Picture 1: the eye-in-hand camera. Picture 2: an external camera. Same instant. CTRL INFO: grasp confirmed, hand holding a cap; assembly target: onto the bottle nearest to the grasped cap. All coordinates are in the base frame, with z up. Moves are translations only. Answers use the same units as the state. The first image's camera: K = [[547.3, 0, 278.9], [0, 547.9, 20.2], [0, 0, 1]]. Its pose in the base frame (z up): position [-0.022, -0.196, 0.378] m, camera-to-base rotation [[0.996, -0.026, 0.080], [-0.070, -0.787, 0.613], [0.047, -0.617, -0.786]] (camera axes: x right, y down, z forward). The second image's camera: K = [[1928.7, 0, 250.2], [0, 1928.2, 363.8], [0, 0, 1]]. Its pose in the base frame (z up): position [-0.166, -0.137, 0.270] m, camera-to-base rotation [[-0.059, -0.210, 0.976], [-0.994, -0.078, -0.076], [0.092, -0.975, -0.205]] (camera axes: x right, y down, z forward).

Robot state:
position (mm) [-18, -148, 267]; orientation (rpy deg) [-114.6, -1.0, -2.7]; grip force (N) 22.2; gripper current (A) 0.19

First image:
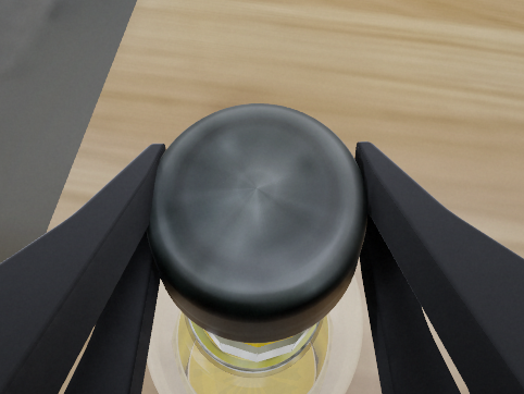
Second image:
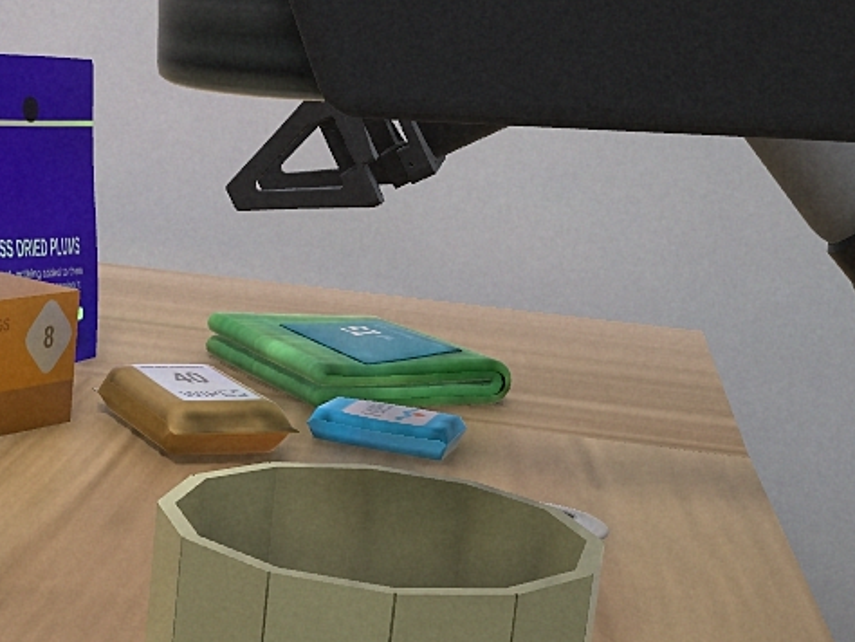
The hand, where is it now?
[-18, -148, 267]
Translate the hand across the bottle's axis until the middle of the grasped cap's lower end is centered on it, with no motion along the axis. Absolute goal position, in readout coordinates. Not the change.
[-17, -148, 267]
